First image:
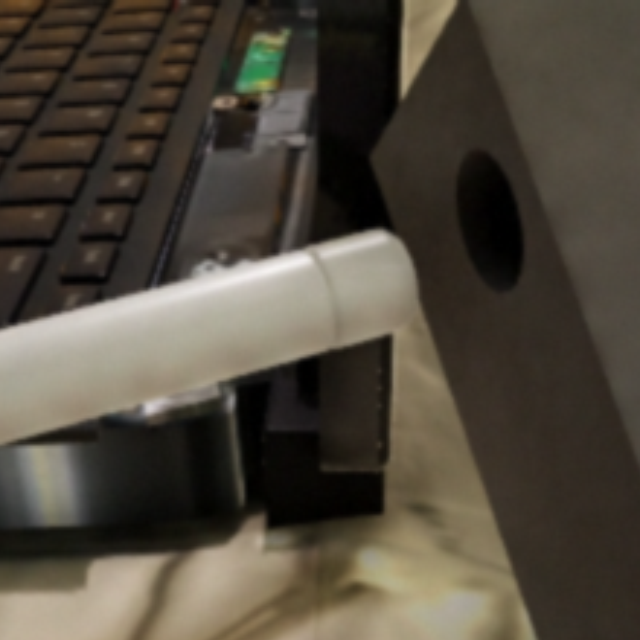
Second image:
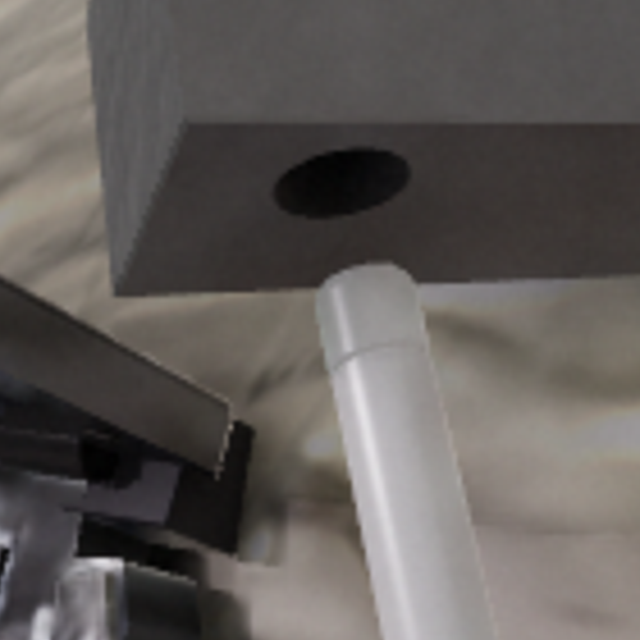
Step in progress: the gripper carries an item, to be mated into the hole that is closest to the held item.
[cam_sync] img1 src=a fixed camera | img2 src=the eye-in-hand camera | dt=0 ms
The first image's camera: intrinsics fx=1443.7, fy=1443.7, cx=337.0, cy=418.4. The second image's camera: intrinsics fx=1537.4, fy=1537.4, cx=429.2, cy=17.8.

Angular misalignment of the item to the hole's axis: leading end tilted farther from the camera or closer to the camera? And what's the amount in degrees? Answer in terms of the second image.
1 degree closer
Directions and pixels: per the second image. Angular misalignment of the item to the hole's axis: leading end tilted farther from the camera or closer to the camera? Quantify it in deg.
1 degree closer
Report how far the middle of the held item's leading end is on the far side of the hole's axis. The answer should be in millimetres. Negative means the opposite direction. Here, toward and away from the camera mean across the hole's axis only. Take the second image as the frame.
5
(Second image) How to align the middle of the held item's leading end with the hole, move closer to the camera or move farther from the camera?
closer
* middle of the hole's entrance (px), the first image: [488, 221]
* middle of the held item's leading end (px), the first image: [402, 275]
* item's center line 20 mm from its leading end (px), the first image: [217, 326]
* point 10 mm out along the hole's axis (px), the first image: [397, 243]
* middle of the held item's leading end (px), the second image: [361, 279]
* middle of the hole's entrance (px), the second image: [342, 184]
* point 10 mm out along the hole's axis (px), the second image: [359, 270]
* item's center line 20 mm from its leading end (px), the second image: [402, 466]
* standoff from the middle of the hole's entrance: 9 mm
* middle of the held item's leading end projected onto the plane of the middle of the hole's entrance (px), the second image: [347, 205]
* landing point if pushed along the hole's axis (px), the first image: [480, 256]
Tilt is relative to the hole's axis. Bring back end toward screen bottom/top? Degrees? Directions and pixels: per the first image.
Toward screen top, 2°
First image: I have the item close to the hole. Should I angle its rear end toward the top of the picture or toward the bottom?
Top
